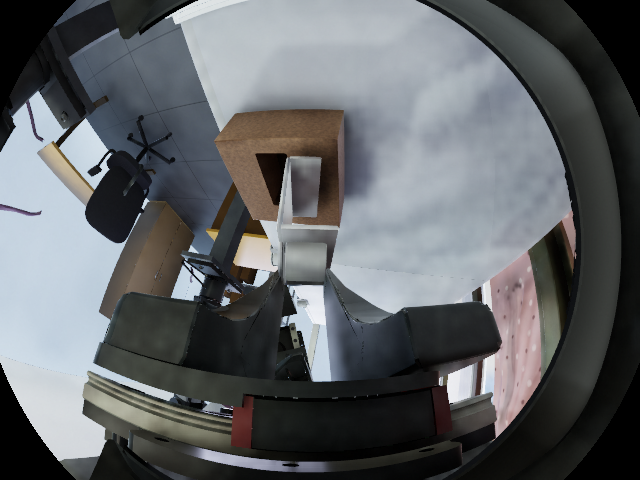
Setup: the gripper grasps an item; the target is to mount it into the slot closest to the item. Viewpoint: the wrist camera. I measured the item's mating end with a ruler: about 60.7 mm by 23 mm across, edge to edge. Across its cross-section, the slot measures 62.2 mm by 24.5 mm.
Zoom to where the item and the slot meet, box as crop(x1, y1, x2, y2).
crop(200, 120, 410, 330)
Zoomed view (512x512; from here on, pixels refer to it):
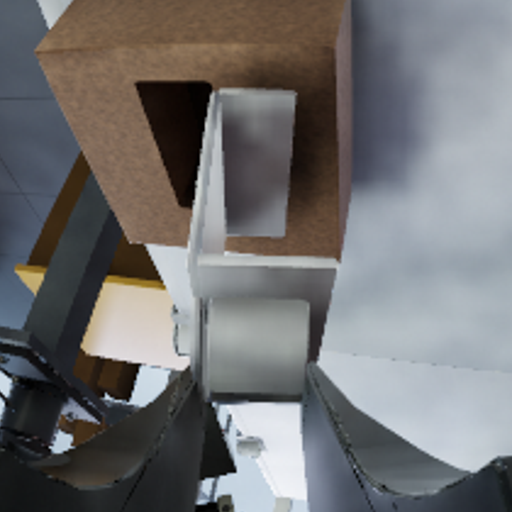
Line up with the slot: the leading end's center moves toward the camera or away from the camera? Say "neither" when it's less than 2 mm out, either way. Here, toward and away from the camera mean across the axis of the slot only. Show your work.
Leading end at (252, 167), slot at (192, 152)
Gap along the axis ≈ 8.3 mm
Pushed straight in, it lands at (258, 148)
Its miss has a component of 25.0 px toward the camera
Scale that way ≈ 2.01 px/mm
Offset = 25.0 / 2.01 = 12.4 mm
Answer: away
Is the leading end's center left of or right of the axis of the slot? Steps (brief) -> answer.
Leading end at (252, 167), slot at (192, 152)
Gap along the axis ≈ 8.3 mm
Pushed straight in, it lands at (258, 148)
Its miss has a component of 60.2 px right
Scale that way ≈ 3.09 px/mm
Offset = 60.2 / 3.09 = 19.5 mm
Answer: right
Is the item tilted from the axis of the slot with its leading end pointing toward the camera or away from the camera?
away
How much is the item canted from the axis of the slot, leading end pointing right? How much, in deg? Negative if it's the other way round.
-8
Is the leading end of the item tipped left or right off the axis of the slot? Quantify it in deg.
8 deg left
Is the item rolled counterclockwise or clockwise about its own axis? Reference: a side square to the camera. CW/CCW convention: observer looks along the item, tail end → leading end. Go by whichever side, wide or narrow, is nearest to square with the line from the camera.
counterclockwise
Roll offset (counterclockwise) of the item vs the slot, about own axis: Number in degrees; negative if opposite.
-7
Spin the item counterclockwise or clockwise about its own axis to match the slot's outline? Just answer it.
counterclockwise
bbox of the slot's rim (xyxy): [133, 81, 242, 213]
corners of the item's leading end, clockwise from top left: (210, 86), (296, 88), (285, 231), (218, 229)
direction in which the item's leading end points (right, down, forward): [-0.01, -0.83, 0.56]
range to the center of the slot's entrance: 19.3 cm
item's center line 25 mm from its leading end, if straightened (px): (233, 232)
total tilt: 11 deg
